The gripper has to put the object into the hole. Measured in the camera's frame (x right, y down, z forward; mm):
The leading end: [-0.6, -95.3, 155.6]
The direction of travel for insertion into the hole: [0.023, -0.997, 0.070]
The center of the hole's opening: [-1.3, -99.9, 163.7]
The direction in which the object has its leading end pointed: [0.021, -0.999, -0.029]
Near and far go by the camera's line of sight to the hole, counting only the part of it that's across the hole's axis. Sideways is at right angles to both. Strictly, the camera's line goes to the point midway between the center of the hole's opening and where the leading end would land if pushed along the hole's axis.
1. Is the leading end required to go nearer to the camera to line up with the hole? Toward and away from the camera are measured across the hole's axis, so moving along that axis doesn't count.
No

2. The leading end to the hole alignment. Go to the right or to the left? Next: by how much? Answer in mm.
0.7 mm left

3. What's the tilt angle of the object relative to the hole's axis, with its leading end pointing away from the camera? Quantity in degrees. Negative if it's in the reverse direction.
-6
